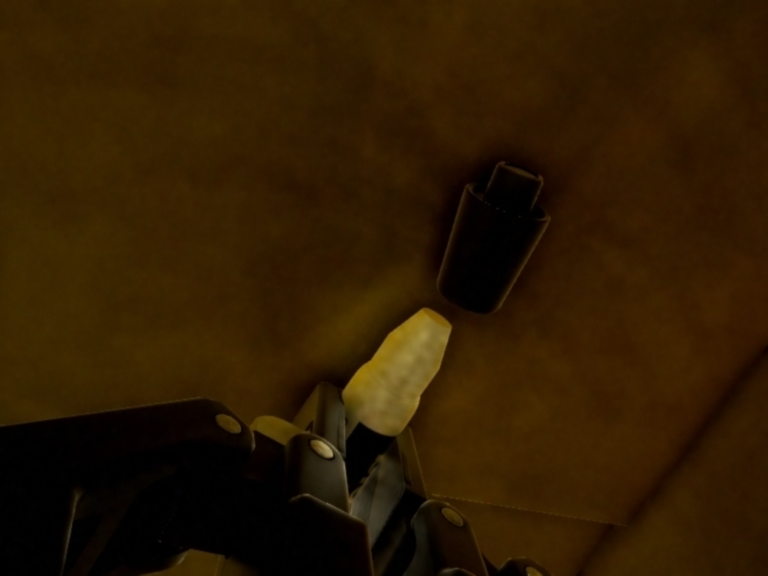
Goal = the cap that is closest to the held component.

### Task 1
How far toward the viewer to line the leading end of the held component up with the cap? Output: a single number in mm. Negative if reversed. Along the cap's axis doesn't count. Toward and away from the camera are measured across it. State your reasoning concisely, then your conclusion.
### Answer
Leading end at [437, 317], cap at [468, 294]
Gap along the axis ≈ 7.8 mm
Pushed straight in, it lands at [449, 289]
Its miss has a component of 3.0 px toward the viewer
Scale that way ≈ 1.8 px/mm
Offset = 3.0 / 1.8 = 1.7 mm
=> -1.7
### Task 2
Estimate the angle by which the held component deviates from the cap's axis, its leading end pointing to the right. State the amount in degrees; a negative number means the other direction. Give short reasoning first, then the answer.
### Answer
Leading end at [437, 317]
30 mm back along its center line: [369, 415]
If it were straight, that would be at [397, 415]
The difference has a component of 25.1 px to the left
At about 4.03 px/mm, that's 25.1 / 4.03 = 6.2 mm
Its back end leans asin(6.2 / 30) = 12° that way, so its leading end points to the right
=> 12
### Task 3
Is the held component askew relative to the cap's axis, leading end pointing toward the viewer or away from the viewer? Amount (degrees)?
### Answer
Away, 13°
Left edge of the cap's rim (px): [438, 281]
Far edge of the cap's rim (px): [472, 282]
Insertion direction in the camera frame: [0.30, -0.85, -0.44]
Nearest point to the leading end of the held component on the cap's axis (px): [456, 322]
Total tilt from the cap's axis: 18°
